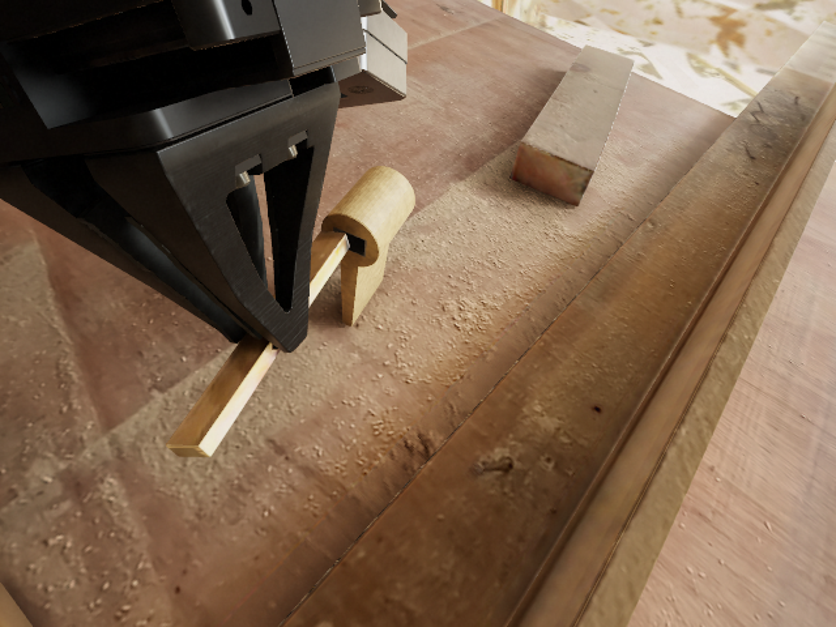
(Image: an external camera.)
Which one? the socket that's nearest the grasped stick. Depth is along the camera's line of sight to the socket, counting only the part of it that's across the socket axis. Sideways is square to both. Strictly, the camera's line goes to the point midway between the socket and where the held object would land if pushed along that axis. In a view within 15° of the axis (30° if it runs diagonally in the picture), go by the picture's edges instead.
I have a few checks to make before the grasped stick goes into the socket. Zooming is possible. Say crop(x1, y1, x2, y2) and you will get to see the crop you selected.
crop(250, 160, 390, 300)
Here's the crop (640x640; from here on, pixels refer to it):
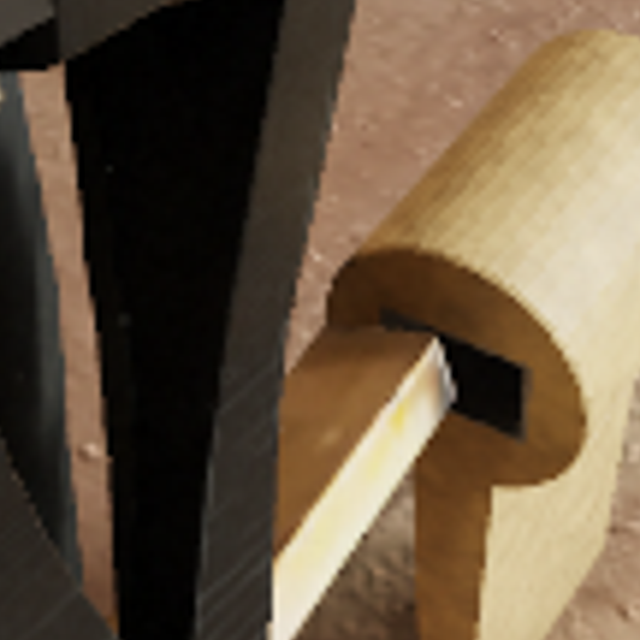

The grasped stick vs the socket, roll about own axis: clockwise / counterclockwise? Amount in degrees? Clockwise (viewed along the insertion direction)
Counterclockwise, 18.9 degrees

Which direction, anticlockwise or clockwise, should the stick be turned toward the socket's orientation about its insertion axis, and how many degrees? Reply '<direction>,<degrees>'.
clockwise,18.9

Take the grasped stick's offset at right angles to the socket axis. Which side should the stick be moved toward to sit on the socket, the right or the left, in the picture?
right

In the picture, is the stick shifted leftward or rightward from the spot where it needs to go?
It's shifted leftward.

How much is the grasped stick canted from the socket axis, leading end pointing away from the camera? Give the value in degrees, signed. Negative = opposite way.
3.3

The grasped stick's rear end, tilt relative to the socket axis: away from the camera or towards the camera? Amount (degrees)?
Towards, 3.3 degrees

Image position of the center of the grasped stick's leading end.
[393, 356]

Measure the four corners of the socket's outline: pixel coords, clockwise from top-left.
[385, 310], [524, 368], [519, 438], [385, 382]

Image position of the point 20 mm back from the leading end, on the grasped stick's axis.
[295, 495]

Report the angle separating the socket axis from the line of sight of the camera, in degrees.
50.7 degrees

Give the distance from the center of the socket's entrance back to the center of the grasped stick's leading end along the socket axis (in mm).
2.7 mm

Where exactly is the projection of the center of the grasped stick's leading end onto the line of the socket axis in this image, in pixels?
[439, 393]

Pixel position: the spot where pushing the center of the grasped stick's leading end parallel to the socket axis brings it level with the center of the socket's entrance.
[407, 338]
